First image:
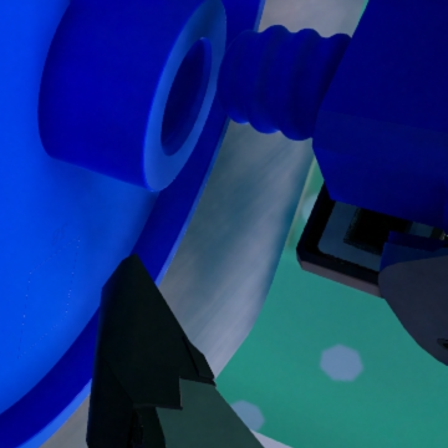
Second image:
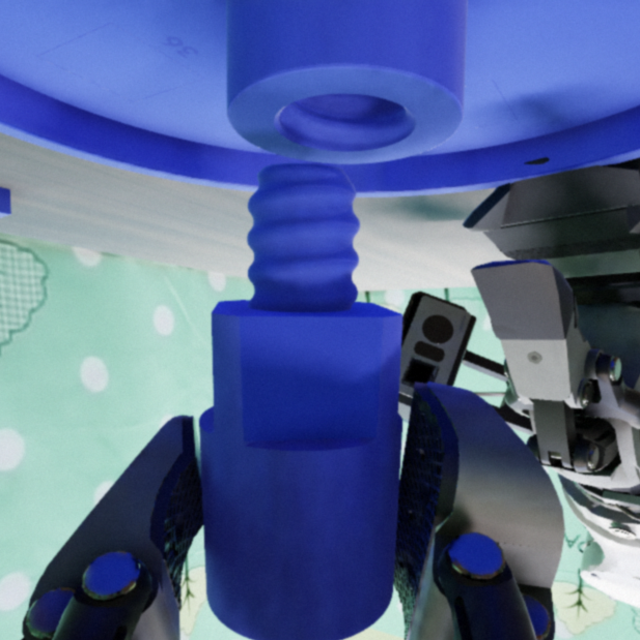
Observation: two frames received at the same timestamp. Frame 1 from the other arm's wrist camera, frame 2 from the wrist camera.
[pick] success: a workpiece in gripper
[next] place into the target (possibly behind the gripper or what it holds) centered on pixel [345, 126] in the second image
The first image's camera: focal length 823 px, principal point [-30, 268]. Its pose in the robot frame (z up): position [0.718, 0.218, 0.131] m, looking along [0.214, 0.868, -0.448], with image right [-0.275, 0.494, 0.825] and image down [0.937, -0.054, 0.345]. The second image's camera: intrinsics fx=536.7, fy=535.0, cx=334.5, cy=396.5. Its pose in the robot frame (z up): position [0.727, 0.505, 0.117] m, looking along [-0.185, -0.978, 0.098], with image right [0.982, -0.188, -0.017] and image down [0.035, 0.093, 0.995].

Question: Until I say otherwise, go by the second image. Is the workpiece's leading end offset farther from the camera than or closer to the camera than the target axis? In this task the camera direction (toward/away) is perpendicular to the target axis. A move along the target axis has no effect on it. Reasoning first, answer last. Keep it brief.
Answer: The second image: leading end at [303, 170], target at [345, 126]
The first image: leading end at [233, 71], target at [186, 98]
Let g be the gap along the axis, d the offset away from the second image's camera, and s the offset to the right in the second image
s ≈ -7.9 mm
In the second image it looks 7.6 mm out along the axis: 0.93 g + 0.36 d + 0.01 s = 7.6
In the first image it looks 7.6 mm out along the axis: 0.96 g - 0.28 d - 0.08 s = 7.6
Solving: g = 7.7 mm, d = 1.5 mm
Answer: Farther
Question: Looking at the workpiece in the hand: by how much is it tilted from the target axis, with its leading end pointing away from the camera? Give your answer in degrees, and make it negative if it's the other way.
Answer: -9
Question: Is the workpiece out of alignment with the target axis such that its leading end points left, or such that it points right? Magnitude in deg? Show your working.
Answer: Leading end at [303, 170]
50 mm back along its center line: [301, 418]
If it were straight, that would be at [301, 426]
The difference has a component of 0.8 px left
At about 4.8 px/mm, that's 0.8 / 4.8 = 0.2 mm
Its rear end leans asin(0.2 / 50) = 0° that way
Answer: 0°
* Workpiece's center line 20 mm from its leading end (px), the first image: [326, 88]
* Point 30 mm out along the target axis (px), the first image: [324, 135]
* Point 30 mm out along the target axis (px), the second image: [342, 287]
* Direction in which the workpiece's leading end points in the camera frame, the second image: [0.02, -0.97, -0.25]
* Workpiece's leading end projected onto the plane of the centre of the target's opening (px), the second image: [304, 128]
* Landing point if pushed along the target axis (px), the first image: [198, 62]
